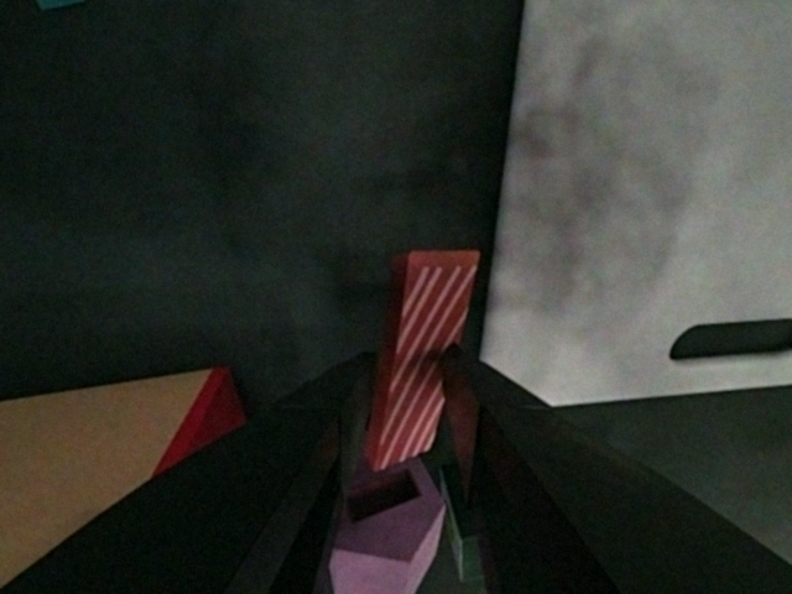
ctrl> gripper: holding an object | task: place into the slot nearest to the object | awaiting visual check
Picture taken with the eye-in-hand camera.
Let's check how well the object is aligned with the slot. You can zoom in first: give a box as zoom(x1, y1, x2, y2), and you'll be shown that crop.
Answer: zoom(200, 134, 660, 594)
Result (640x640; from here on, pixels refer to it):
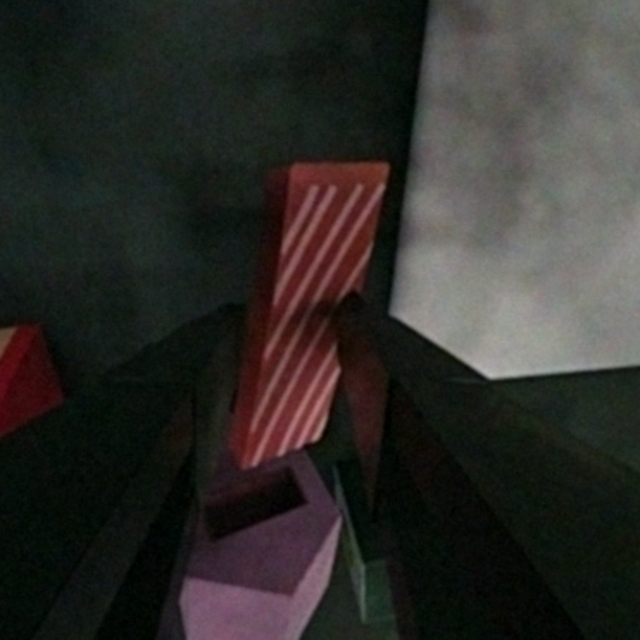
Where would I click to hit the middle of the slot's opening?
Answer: (254, 500)
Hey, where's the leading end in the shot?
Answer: (275, 441)
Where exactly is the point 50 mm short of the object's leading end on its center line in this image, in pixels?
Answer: (307, 285)
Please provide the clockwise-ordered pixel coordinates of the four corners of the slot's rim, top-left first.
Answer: (202, 497), (288, 467), (305, 503), (213, 539)
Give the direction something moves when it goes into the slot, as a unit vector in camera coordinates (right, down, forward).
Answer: [-0.07, 0.92, 0.38]
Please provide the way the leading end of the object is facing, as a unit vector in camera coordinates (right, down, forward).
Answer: [-0.14, 0.91, 0.40]
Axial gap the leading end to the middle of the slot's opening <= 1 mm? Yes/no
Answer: no
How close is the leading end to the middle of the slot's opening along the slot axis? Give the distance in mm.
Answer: 22 mm
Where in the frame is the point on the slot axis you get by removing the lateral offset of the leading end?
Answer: (258, 445)
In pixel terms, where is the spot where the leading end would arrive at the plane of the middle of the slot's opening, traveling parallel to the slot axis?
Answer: (269, 496)
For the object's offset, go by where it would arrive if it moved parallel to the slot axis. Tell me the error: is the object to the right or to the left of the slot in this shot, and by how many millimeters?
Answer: To the right, 4 millimeters
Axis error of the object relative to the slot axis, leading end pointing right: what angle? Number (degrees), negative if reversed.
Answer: -4
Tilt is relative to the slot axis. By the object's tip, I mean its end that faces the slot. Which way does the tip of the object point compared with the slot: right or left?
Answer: Left
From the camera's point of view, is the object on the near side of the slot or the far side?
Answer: The far side.
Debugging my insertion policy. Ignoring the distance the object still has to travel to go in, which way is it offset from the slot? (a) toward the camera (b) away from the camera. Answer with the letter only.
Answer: b
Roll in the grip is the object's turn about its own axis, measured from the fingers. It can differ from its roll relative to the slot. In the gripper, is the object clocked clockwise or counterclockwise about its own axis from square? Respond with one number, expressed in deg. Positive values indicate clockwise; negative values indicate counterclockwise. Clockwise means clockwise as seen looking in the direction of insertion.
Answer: -33
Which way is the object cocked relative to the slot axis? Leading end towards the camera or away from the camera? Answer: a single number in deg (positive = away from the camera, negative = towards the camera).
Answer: 1
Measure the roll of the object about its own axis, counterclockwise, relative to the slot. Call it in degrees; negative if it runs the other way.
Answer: 6
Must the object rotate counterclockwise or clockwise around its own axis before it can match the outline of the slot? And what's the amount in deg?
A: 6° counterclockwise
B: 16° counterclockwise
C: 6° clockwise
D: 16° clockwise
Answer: C
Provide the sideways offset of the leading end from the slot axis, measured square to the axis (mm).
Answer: 5 mm
